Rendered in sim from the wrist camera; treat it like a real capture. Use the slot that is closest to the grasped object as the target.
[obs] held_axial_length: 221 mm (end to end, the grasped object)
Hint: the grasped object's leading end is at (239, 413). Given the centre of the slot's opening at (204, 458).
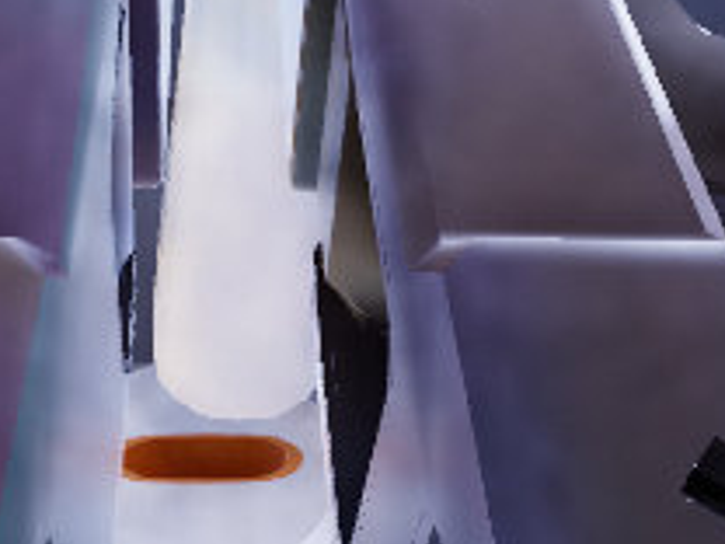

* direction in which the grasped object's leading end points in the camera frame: [-0.03, 0.70, 0.71]
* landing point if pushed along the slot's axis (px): (237, 466)
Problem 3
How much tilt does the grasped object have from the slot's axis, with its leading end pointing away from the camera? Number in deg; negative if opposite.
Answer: 0
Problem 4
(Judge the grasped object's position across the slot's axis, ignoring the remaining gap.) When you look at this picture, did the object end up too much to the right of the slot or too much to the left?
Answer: right
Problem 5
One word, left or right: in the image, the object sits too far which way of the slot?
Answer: right
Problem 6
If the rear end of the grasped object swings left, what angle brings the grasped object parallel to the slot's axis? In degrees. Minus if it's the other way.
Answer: 0
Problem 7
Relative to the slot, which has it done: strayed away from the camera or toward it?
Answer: toward
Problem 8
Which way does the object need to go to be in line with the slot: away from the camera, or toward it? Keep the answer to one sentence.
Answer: It needs to go away from the camera.
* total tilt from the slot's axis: 0°
